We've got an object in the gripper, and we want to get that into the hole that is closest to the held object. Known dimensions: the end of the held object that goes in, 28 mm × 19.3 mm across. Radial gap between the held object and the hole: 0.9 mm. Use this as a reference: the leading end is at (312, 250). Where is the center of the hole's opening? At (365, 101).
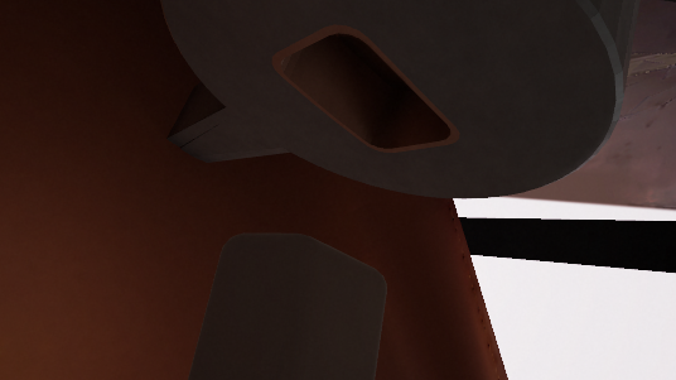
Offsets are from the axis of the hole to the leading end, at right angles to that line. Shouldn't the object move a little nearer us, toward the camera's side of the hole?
Yes
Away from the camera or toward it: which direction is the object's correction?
Toward the camera.
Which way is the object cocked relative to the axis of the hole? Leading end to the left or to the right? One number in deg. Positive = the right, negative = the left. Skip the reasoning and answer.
-10
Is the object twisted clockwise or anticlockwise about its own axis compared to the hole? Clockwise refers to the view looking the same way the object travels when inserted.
clockwise
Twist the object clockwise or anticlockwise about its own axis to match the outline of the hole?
anticlockwise
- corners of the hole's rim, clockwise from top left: (270, 64), (348, 25), (460, 137), (376, 151)
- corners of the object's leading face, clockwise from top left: (224, 228), (305, 227), (390, 270), (317, 266)
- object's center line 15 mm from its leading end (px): (295, 339)
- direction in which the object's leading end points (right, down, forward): [0.18, -0.94, 0.30]
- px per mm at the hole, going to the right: 5.5
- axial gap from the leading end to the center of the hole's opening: 27.7 mm
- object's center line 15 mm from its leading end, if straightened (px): (280, 335)
